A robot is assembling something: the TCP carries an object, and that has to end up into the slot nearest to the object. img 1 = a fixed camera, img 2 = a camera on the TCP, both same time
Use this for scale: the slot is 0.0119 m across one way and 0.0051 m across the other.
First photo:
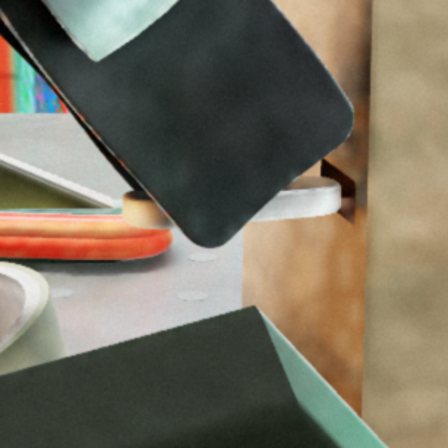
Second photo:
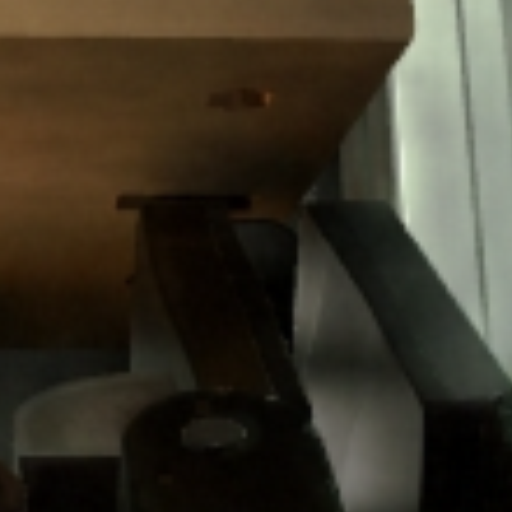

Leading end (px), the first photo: [336, 193]
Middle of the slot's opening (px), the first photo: [337, 190]
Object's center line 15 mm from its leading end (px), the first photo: [205, 204]
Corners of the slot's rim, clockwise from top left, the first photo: [321, 156], [355, 182], [354, 226], [320, 198]
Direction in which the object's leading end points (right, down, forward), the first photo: [0.94, -0.08, 0.34]
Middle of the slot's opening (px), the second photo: [185, 202]
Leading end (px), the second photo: [248, 221]
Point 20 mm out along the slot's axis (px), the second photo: [196, 437]
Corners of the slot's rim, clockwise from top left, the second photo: [119, 193], [260, 195], [249, 211], [113, 210]
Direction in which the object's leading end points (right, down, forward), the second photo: [0.01, -0.93, 0.36]
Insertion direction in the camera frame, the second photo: [0.01, -0.93, 0.38]
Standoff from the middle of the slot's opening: 2.0 mm
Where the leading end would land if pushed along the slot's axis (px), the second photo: [246, 199]
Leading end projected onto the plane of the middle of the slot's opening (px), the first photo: [352, 191]

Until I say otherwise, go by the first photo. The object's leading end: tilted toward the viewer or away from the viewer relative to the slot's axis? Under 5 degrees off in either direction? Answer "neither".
neither

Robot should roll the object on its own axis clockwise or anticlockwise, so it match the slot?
clockwise

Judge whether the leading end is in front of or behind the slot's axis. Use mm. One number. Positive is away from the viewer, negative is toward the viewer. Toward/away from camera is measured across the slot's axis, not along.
-5.2

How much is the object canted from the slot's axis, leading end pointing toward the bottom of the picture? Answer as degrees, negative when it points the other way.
-1

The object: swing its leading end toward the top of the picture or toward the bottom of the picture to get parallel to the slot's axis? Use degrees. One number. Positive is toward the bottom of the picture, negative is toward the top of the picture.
1
